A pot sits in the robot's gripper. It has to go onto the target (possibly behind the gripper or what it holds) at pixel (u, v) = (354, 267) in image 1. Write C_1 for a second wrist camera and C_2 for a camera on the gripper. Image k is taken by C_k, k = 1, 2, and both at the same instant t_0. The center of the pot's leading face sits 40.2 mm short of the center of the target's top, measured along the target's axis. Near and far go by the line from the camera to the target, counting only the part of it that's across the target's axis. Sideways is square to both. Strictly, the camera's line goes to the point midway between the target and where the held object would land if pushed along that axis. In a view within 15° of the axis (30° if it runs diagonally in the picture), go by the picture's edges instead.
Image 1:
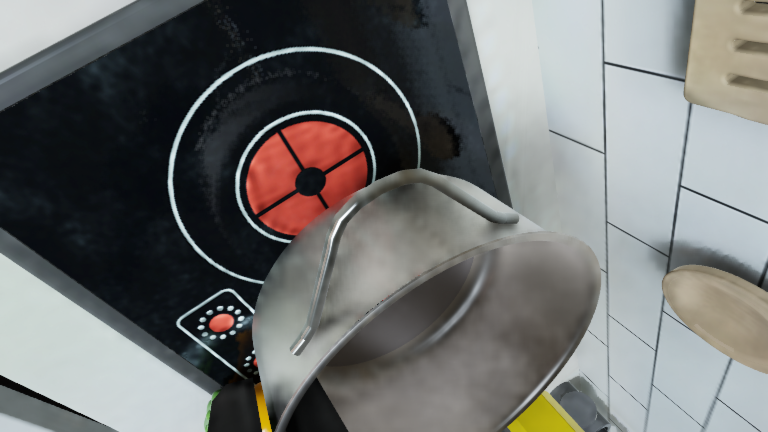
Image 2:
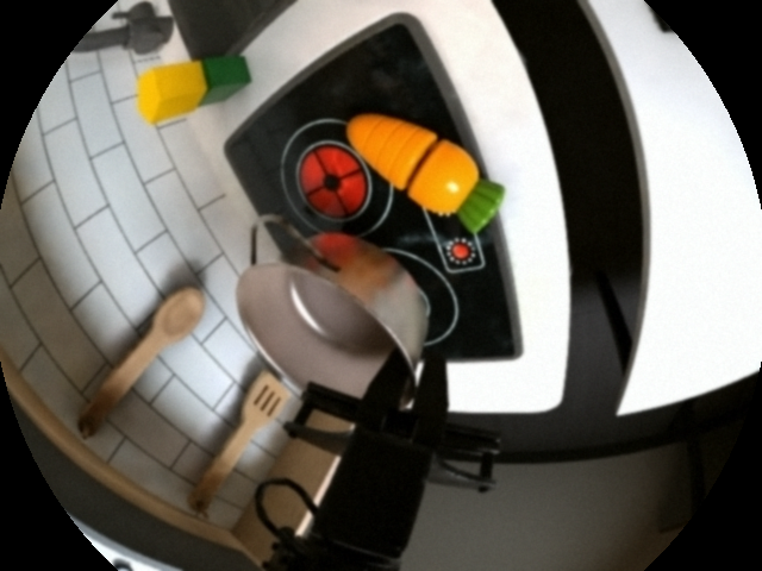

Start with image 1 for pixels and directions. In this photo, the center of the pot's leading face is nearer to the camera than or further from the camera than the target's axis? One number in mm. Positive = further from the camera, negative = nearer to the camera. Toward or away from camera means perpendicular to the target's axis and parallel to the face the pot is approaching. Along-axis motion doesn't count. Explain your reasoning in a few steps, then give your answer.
Image 1: leading end at (384, 285), target at (354, 267)
Image 2: leading end at (353, 302), target at (370, 247)
Let g be the gap along the axis, d the offset away from image 1's camera, and s the offset to the right in image 1
s ≈ 6.2 mm
In image 1 it looks 13.0 mm out along the axis: 0.69 g + 0.73 d - 0.02 s = 13.0
In image 2 it looks 37.0 mm out along the axis: 0.63 g - 0.37 d + 0.68 s = 37.0
Solving: g = 40.3 mm, d = -20.1 mm
Answer: -20.1

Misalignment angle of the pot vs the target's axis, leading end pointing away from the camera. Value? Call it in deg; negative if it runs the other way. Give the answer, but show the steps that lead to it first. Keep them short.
Leading end at (384, 285)
50 mm back along its center line: (454, 384)
If it were straight, that would be at (452, 379)
The difference has a component of 5.1 px further from the camera
At about 1.54 px/mm, that's 5.1 / 1.54 = 3.3 mm
Its tail end leans asin(3.3 / 50) = 4° that way, so its leading end points nearer to the camera
Answer: -4
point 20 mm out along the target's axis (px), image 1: (370, 291)
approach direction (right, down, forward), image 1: [-0.44, -0.48, 0.76]
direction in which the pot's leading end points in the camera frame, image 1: [-0.46, -0.52, 0.72]
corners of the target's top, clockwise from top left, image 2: (226, 148), (402, 19), (515, 356), (357, 358)
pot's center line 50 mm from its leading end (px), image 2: (315, 352)
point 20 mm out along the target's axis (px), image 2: (359, 261)
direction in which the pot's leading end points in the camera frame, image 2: [0.38, -0.55, 0.74]
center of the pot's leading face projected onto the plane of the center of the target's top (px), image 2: (375, 269)
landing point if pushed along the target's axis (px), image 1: (347, 235)

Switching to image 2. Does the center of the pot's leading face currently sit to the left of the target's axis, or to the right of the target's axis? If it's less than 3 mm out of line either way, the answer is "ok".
right

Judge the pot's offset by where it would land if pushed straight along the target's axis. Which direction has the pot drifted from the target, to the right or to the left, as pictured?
It has drifted to the right.
